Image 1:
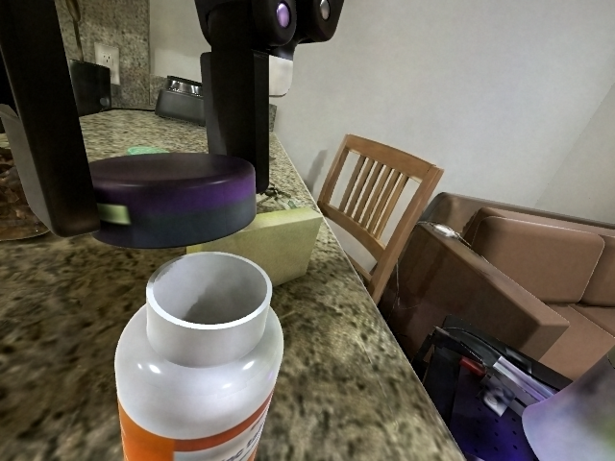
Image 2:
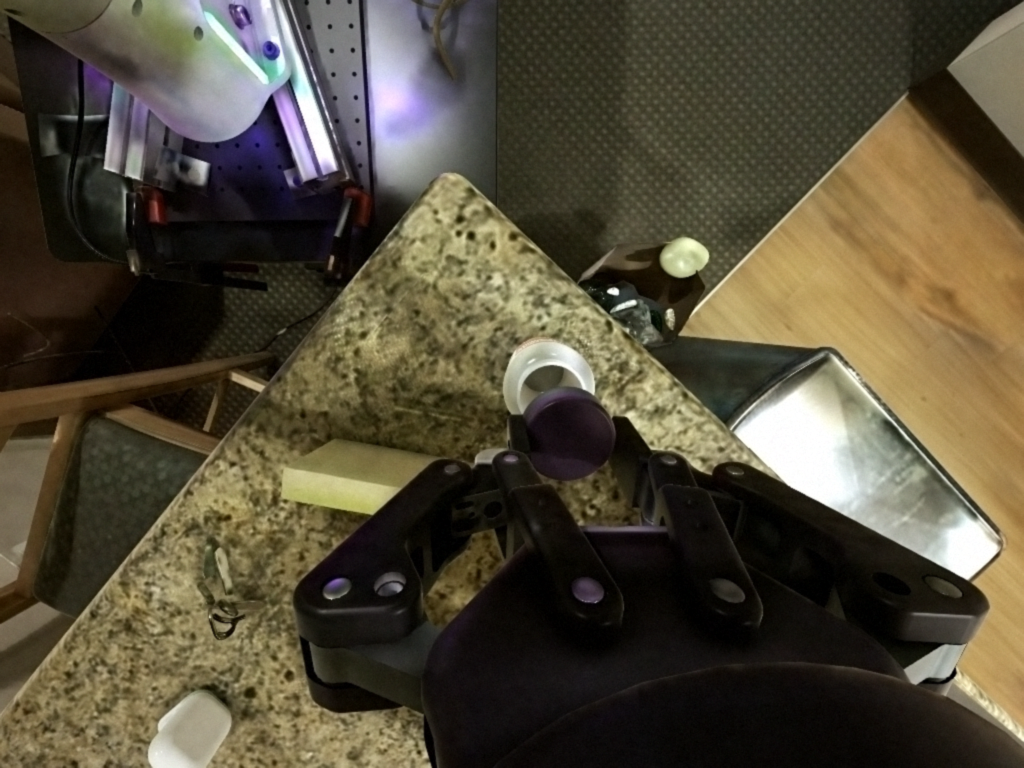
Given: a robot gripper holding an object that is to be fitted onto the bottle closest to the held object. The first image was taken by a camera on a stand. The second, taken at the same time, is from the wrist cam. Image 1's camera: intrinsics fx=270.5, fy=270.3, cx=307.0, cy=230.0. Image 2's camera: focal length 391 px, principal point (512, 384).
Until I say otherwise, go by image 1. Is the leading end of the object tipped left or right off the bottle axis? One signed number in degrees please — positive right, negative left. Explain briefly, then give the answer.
Leading end at (181, 215)
10 mm back along its center line: (175, 178)
If it were straight, that would be at (182, 179)
The difference has a component of 7.4 px left
At about 4.42 px/mm, that's 7.4 / 4.42 = 1.7 mm
Its tail end leans asin(1.7 / 10) = 10° that way, so its leading end points right
Final answer: 10
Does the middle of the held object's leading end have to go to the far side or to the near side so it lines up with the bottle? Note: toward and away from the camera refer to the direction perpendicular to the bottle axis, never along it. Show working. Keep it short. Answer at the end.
Leading end at (181, 215), bottle at (214, 283)
Gap along the axis ≈ 18.2 mm
Pushed straight on, it lands at (179, 270)
Its miss has a component of 12.6 px to the far side
Scale that way ≈ 2.14 px/mm
Offset = 12.6 / 2.14 = 5.9 mm
Final answer: near side
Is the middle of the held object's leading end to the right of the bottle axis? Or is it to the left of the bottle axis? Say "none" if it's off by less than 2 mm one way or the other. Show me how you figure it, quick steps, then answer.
Leading end at (181, 215), bottle at (214, 283)
Gap along the axis ≈ 18.2 mm
Pushed straight on, it lands at (179, 270)
Its miss has a component of 35.7 px left
Scale that way ≈ 3.68 px/mm
Offset = 35.7 / 3.68 = 9.7 mm
Final answer: left
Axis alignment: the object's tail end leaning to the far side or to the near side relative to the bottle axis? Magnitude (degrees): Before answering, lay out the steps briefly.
If it were straight, the object would be seen about 64° from end-on
It's seen about 70° from end-on
Its tail end leans 70 - 64 = 6° to the far side, so its leading end points to the near side
Final answer: far side, 6 degrees
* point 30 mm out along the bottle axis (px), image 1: (224, 186)
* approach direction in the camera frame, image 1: [-0.23, 0.87, 0.43]
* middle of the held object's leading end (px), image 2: (563, 427)
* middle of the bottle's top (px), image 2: (551, 396)
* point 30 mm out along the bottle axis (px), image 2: (556, 410)
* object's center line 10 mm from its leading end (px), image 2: (567, 437)
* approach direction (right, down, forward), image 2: [0.03, -0.16, 0.99]
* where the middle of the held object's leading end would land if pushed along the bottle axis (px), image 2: (560, 417)
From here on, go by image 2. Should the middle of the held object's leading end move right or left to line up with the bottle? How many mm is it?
left, 4.3 mm
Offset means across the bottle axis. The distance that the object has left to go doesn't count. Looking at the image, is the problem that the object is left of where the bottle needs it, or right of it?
It's right of it.
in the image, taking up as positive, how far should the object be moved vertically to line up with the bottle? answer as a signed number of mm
+10.5 mm
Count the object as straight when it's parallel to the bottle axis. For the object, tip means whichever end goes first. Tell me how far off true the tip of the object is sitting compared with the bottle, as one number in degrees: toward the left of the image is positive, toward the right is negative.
5°
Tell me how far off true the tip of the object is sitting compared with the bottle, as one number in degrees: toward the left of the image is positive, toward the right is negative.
5°
